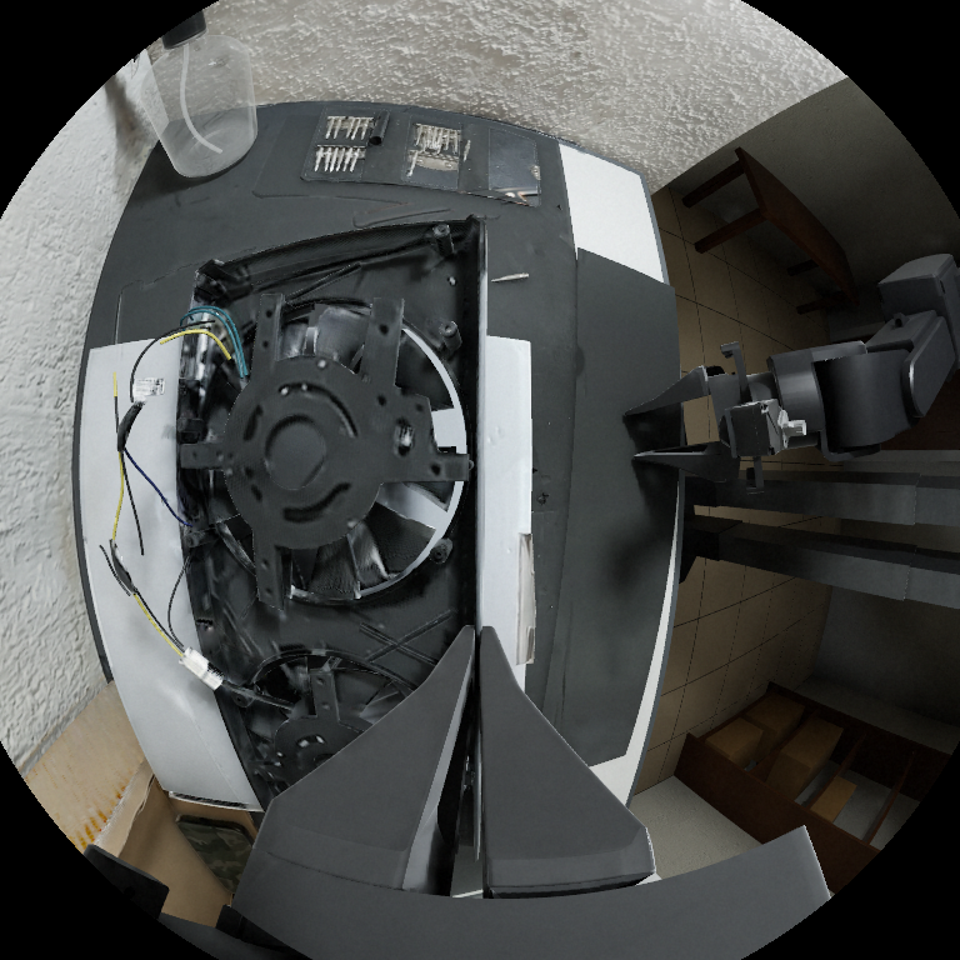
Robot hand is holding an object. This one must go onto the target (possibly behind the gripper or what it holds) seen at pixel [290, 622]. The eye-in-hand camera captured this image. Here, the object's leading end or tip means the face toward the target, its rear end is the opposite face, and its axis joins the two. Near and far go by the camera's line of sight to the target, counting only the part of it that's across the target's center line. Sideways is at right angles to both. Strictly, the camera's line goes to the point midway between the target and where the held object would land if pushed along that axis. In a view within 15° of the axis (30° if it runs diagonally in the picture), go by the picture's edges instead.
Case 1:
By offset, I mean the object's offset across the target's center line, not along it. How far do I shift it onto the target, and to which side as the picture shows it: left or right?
10.9 mm to the left
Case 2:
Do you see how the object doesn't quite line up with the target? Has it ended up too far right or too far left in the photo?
It's ended up too far right.
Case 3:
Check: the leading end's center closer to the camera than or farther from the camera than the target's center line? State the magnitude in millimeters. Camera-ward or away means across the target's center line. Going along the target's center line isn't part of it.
closer, 17.7 mm
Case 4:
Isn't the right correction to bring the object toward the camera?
No
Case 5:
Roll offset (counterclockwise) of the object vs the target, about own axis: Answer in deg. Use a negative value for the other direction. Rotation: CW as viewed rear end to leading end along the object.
-0.1
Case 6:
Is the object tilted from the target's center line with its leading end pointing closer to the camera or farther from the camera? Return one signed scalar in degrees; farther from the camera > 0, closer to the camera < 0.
-10.7
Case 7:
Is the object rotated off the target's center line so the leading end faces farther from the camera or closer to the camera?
closer
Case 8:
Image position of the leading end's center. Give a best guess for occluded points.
(324,617)
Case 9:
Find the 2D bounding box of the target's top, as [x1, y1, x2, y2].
[89, 340, 537, 793]
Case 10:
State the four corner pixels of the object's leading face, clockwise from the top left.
(215,275), (487,231), (480,845), (277,807)
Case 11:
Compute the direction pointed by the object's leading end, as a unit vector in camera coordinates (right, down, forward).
[0.05, -0.06, 1.00]
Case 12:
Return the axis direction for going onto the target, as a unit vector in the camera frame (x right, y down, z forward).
[-0.29, -0.03, 0.96]
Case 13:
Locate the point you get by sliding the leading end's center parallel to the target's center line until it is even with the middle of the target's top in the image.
(330,595)
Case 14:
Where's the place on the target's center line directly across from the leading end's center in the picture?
(279,648)
